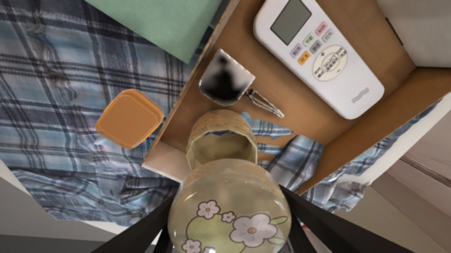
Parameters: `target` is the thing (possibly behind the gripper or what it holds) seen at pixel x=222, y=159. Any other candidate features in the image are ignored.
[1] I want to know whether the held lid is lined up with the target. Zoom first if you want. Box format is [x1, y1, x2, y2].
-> [130, 73, 310, 253]
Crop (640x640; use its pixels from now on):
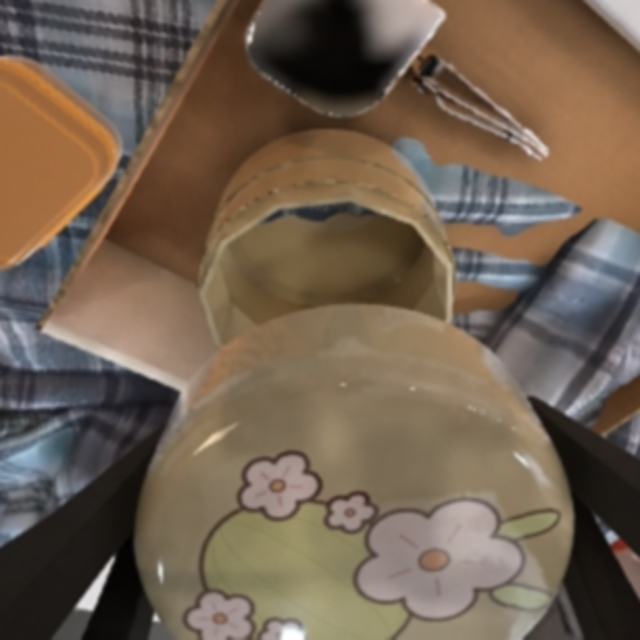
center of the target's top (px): (329,307)
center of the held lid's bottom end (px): (351,469)
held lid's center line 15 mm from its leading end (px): (356,544)
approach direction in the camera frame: [-0.04, -0.48, 0.88]
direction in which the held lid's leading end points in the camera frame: [-0.03, -0.29, 0.96]
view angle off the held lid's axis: 47.2°
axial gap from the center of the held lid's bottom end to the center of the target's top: 41 mm
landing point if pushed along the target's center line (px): (341,321)
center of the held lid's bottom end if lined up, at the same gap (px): (335,453)
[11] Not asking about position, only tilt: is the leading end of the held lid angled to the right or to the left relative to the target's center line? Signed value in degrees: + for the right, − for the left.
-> +0.3
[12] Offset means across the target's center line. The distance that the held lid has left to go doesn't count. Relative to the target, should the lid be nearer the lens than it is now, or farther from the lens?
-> Nearer
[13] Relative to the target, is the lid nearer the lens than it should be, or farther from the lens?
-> Farther
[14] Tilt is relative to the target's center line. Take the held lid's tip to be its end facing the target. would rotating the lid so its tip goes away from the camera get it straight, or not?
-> no
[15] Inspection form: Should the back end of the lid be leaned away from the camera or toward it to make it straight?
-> The back end should be leaned 12.1° away from the camera.
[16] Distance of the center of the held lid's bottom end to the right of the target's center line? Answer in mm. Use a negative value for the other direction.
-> +3
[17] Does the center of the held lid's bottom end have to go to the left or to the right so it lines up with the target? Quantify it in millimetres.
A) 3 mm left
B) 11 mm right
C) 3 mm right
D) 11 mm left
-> A
